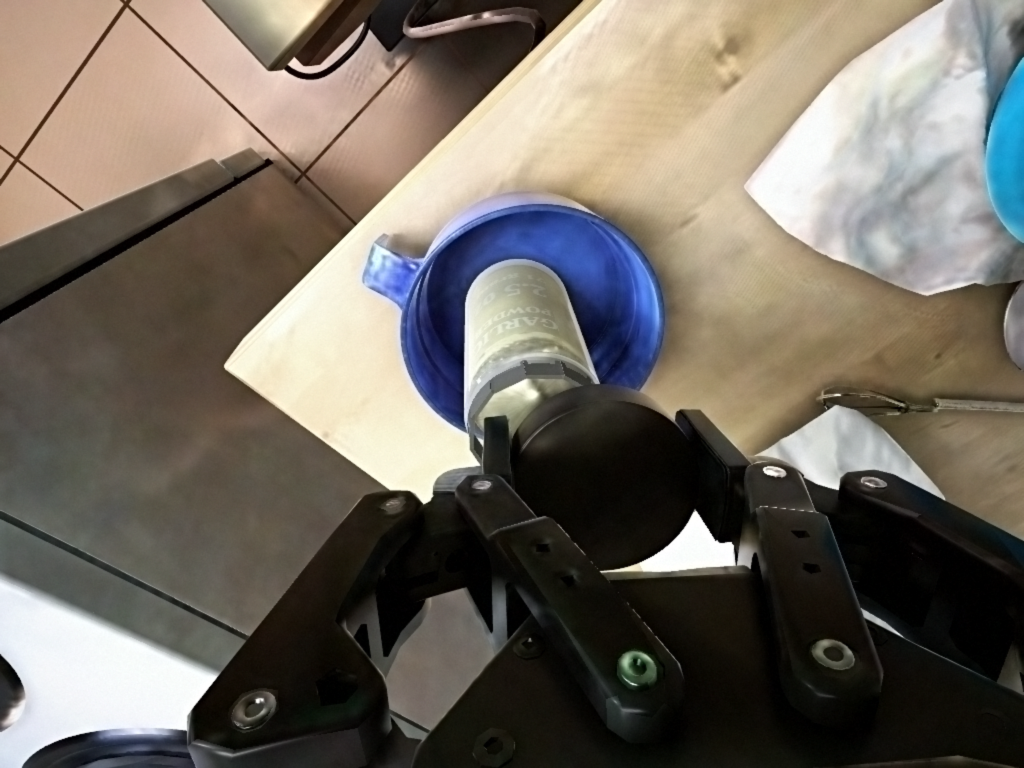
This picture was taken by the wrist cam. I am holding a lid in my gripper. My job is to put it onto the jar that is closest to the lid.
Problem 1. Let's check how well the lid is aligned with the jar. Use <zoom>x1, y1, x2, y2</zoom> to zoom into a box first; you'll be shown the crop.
<zoom>450, 210, 830, 590</zoom>
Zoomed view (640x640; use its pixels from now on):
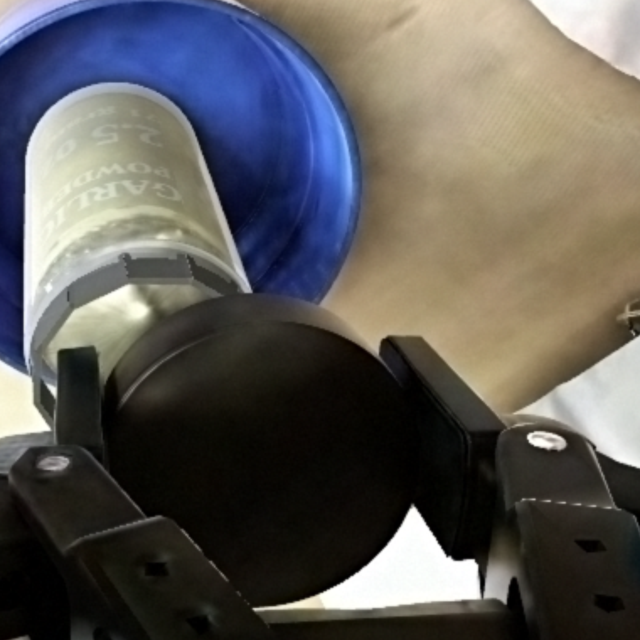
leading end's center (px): [245, 434]
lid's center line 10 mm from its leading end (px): [258, 463]
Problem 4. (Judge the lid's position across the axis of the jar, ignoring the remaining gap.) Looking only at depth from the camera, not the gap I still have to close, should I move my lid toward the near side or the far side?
Toward the far side.
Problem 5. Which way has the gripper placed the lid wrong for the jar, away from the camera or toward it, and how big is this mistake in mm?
Toward the camera, 1 mm.
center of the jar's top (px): [150, 379]
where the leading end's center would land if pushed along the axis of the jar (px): [220, 354]
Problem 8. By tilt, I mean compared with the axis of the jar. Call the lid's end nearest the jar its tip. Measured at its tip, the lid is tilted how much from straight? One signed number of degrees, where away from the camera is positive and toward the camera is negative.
+11°
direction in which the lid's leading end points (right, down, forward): [-0.06, -0.33, 0.94]
